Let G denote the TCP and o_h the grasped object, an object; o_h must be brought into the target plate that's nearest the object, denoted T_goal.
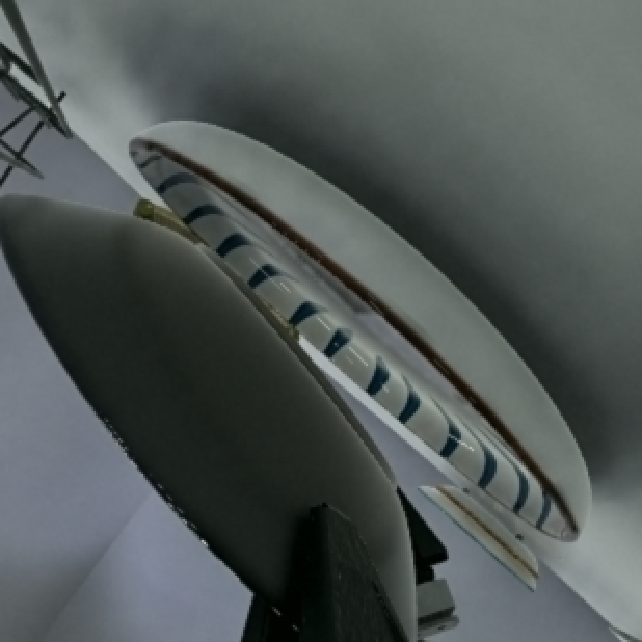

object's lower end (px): [297, 365]
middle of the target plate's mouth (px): [344, 350]
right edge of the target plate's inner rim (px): [530, 524]
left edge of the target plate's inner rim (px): [147, 181]
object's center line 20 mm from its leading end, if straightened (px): [258, 410]
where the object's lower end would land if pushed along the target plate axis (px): [327, 332]
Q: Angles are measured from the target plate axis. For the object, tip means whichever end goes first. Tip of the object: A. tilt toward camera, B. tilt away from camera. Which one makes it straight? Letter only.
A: A
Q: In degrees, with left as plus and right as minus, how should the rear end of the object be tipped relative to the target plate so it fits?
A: -9°
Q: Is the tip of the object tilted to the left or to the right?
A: The tip is tilted to the right.
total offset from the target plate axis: 12 mm
